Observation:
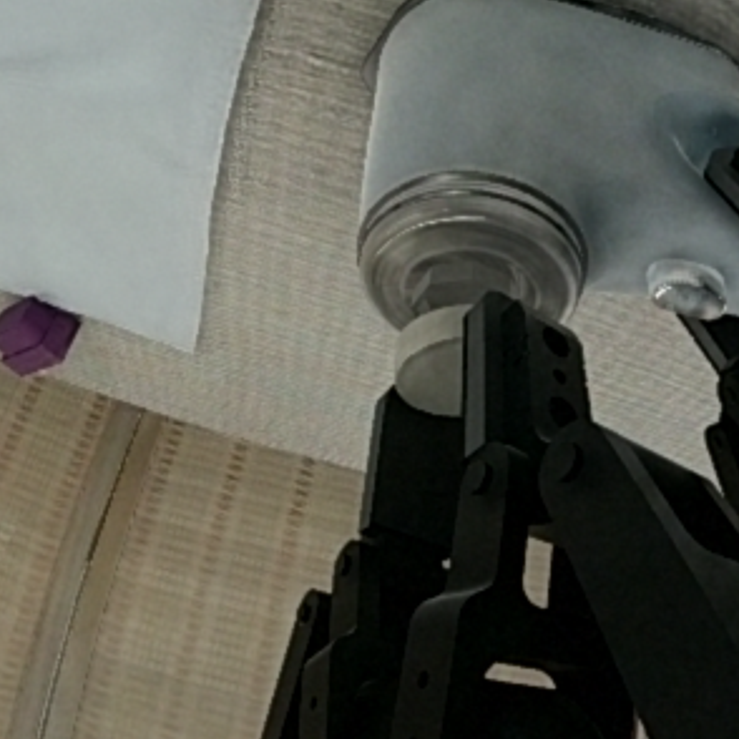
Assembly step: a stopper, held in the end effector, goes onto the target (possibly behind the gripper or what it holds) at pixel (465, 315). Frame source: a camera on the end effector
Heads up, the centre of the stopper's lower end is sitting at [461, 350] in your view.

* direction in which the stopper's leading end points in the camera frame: [-0.06, -0.82, 0.57]
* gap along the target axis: 7.6 mm
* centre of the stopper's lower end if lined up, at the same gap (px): [461, 342]
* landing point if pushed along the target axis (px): [464, 323]
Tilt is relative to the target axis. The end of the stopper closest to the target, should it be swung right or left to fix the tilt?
It should be swung right.
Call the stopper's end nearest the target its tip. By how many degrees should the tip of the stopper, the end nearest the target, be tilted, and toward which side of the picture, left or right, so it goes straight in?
11.3° to the right
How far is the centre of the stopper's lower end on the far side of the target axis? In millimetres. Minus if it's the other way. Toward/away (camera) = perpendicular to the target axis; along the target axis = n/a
2.9
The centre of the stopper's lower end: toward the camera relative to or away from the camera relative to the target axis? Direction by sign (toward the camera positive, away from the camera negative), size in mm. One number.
-2.9
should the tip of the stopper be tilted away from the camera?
no
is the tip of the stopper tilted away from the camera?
yes
